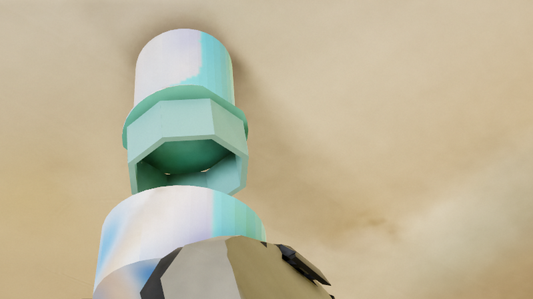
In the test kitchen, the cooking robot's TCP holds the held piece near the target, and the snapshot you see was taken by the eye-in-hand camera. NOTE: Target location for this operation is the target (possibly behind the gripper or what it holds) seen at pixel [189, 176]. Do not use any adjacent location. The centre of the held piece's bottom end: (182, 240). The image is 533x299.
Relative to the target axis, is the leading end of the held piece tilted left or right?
right
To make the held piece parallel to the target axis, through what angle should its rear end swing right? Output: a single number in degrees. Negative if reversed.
5.2
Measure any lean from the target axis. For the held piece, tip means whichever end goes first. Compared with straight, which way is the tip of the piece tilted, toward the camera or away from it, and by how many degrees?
Toward the camera, 1.7°
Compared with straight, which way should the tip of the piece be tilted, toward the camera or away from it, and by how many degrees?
Away from the camera, 1.7°
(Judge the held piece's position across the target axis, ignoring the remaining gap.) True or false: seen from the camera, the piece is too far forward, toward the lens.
True
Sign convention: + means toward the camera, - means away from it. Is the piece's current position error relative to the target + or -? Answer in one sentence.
The error is +.
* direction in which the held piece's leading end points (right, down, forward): [-0.01, -0.81, 0.59]
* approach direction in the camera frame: [-0.10, -0.78, 0.61]
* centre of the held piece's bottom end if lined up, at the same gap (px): (197, 282)
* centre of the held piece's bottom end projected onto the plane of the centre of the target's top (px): (175, 129)
